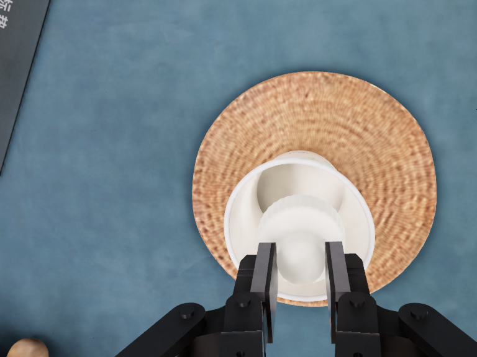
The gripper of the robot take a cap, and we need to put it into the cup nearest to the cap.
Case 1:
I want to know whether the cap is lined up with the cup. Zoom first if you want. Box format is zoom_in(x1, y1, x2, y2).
zoom_in(180, 107, 430, 357)
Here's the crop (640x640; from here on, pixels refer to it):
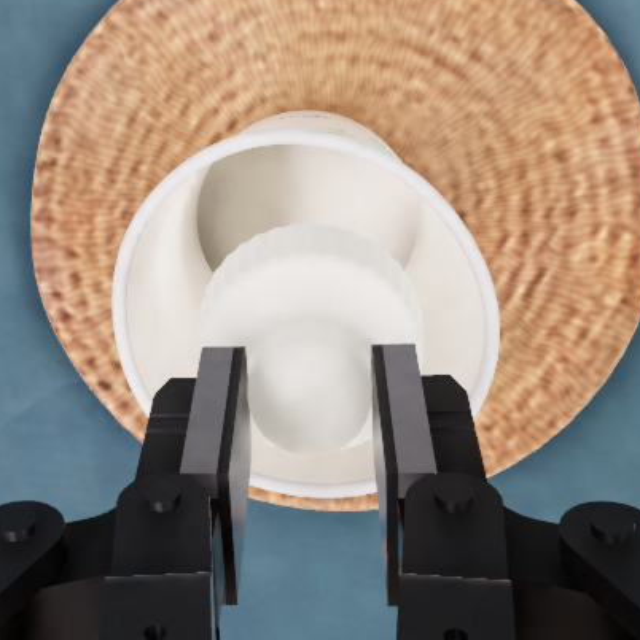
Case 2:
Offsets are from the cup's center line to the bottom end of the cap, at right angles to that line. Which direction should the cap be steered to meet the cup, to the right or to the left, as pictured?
It should be steered to the left.
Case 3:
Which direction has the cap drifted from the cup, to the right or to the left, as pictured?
It has drifted to the right.
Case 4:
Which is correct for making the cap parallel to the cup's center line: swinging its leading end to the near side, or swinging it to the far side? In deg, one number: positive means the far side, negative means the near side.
7
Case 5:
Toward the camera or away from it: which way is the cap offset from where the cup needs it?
Toward
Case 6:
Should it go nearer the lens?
No
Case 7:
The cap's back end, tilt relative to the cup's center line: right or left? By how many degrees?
right, 1 degree
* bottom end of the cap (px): (309, 324)
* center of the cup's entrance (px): (304, 321)
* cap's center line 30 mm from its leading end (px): (309, 409)
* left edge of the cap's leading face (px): (200, 317)
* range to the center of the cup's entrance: 25.1 cm
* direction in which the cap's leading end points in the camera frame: [0.12, -0.34, 0.93]
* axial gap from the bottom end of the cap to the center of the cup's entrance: 14.2 mm
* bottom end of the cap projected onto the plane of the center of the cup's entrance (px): (311, 299)
